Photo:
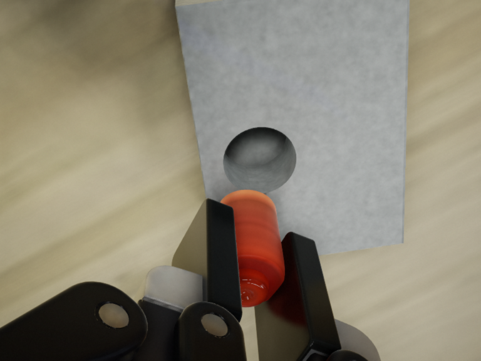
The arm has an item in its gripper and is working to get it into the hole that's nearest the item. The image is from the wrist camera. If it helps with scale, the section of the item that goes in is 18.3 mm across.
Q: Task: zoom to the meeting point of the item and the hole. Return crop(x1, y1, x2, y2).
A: crop(110, 60, 380, 330)
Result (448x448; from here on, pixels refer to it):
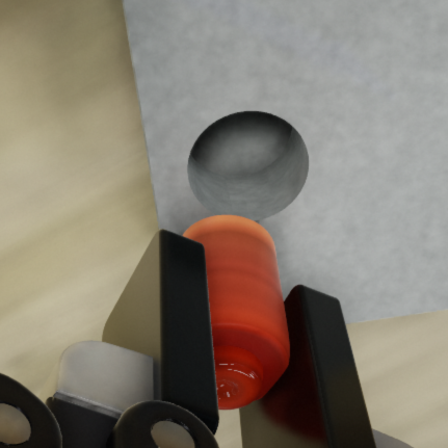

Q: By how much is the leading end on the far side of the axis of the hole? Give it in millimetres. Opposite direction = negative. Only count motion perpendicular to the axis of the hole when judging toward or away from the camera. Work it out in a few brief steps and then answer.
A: Leading end at x=226, y=249, hole at x=248, y=167
Gap along the axis ≈ 2.2 mm
Pushed straight in, it lands at x=225, y=242
Its miss has a component of 68.2 px away from the camera
Scale that way ≈ 5.49 px/mm
Offset = 68.2 / 5.49 = 12.4 mm
Answer: 12.4

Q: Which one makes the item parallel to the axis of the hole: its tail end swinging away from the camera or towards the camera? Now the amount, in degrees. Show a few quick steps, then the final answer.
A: If it were straight, the item would be seen about 31° from end-on
It's seen about 44° from end-on
Its tail end leans 44 - 31 = 13° away from the camera, so its leading end points towards the camera
Answer: towards, 13°

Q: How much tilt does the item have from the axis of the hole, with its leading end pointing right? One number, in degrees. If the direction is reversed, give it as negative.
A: 9

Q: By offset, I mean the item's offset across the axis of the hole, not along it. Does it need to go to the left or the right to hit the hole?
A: right

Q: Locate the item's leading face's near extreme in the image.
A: x=216, y=213

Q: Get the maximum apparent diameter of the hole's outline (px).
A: 122 px

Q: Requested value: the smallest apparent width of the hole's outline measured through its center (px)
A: 109 px

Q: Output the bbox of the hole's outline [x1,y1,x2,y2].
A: [187, 111, 309, 221]

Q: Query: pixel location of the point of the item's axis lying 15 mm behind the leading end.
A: x=225, y=319

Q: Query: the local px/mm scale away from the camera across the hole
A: 5.7

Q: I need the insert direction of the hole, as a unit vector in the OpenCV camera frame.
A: [-0.09, -0.46, 0.88]

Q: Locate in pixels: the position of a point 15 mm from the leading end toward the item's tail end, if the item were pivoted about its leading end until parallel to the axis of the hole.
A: x=236, y=300
